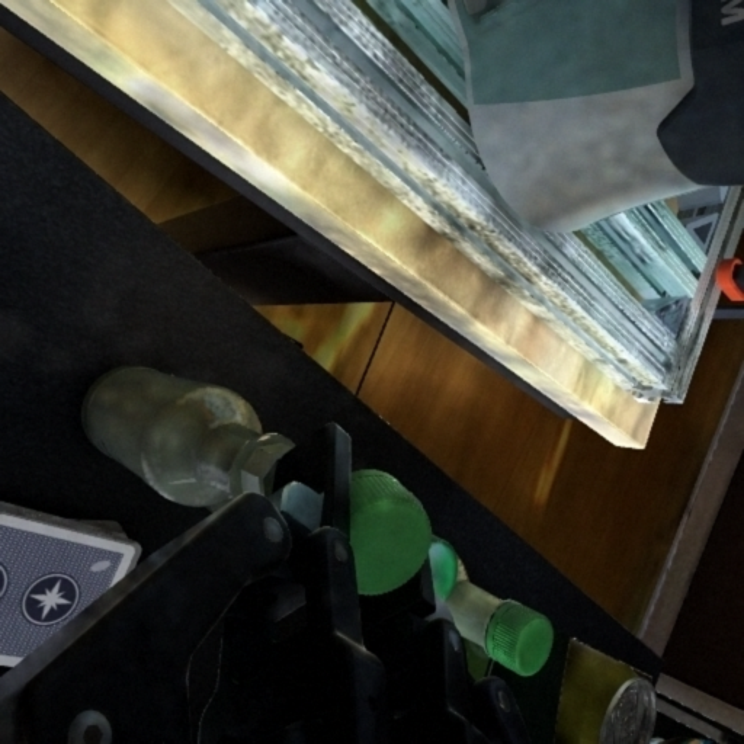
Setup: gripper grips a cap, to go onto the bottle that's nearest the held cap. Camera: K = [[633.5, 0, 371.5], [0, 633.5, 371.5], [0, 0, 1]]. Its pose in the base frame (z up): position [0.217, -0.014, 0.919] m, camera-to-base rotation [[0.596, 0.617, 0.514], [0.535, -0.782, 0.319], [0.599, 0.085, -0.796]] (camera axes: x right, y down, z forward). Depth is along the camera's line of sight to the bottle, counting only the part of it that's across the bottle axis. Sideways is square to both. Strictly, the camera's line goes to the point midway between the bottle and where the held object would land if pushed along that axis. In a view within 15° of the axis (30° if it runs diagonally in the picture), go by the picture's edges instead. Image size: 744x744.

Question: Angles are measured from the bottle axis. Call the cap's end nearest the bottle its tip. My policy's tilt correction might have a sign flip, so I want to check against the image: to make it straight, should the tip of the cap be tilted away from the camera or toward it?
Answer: The tip should be tilted toward the camera.
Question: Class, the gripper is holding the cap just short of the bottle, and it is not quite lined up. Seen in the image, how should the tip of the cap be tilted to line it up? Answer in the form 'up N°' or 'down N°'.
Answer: down 16°
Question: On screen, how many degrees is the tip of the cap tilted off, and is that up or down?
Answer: 16°, up
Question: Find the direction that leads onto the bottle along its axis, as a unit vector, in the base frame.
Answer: [0.00, 0.00, -1.00]
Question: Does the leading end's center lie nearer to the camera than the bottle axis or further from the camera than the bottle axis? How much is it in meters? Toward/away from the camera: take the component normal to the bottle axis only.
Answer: 0.0001 m nearer
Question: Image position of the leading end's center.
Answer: (360, 516)
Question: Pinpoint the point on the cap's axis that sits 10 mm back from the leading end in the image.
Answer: (375, 536)
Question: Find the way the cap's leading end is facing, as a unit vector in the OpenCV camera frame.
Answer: [-0.37, -0.28, 0.89]
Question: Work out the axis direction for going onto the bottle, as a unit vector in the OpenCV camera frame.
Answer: [-0.60, -0.09, 0.80]
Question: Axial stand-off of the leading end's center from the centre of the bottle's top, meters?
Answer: 0.0368 m
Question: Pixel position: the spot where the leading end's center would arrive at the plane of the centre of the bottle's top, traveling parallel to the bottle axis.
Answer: (288, 483)
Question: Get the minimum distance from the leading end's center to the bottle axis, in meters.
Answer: 0.0001
